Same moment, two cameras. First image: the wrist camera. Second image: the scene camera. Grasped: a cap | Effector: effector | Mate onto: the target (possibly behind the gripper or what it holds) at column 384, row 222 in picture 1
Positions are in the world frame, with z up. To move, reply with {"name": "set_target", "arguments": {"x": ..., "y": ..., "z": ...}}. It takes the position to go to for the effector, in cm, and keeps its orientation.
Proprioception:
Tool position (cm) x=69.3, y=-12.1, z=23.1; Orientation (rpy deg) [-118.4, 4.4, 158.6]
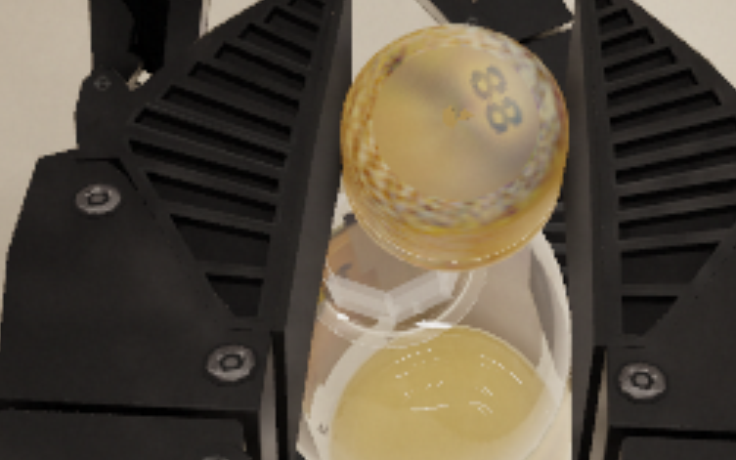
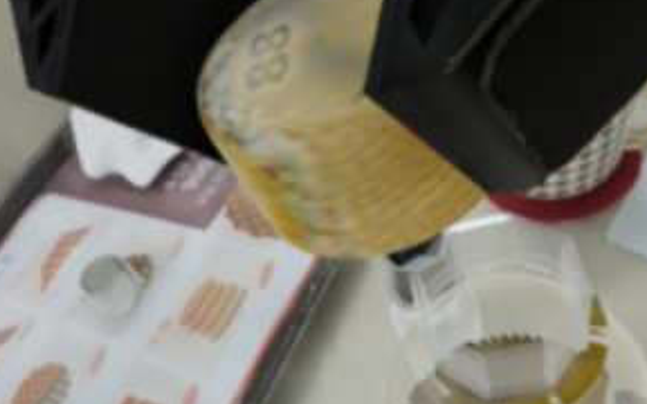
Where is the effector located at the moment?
x=69.3, y=-12.1, z=23.1
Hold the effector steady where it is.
{"name": "set_target", "arguments": {"x": 69.3, "y": -12.1, "z": 23.1}}
